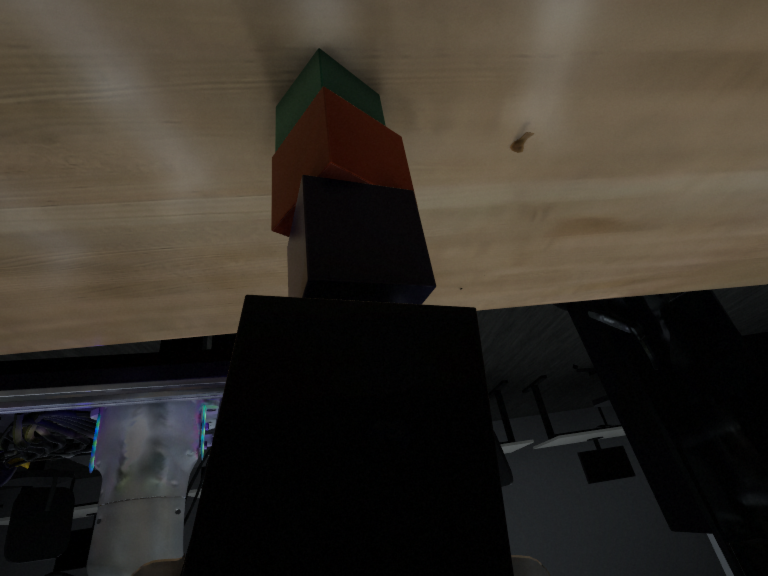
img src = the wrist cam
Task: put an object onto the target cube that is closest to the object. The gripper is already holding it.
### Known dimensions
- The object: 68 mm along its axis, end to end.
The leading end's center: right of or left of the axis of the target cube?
Left
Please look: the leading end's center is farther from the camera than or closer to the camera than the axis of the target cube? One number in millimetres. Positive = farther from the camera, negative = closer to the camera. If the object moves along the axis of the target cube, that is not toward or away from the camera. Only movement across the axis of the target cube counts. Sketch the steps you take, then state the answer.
Leading end at (357, 347), target cube at (358, 315)
Gap along the axis ≈ 19.9 mm
Pushed straight on, it lands at (351, 298)
Its miss has a component of 16.9 px closer to the camera
Scale that way ≈ 1.17 px/mm
Offset = 16.9 / 1.17 = 14.4 mm
=> -14.4
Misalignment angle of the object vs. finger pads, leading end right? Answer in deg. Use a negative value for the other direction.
0
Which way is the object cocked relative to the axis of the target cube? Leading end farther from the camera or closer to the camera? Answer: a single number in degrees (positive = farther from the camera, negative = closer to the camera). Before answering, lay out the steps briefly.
If it were straight, the object would be seen about 68° from end-on
It's seen about 66° from end-on
Its rear end leans 68 - 66 = 2° closer to the camera, so its leading end points farther from the camera
=> 2
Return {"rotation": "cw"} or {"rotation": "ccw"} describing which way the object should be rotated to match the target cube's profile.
{"rotation": "cw"}
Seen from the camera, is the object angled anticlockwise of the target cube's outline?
Yes
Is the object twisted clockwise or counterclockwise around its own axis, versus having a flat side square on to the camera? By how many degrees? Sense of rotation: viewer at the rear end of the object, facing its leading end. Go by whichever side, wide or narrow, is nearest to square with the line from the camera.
3° clockwise
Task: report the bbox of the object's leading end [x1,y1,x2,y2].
[244, 293, 476, 383]
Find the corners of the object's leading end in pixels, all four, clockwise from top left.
(244, 293), (476, 306), (429, 383), (272, 377)
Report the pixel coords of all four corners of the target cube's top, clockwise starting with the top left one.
(307, 279), (438, 286), (393, 340), (288, 339)
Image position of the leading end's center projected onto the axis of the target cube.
(363, 361)
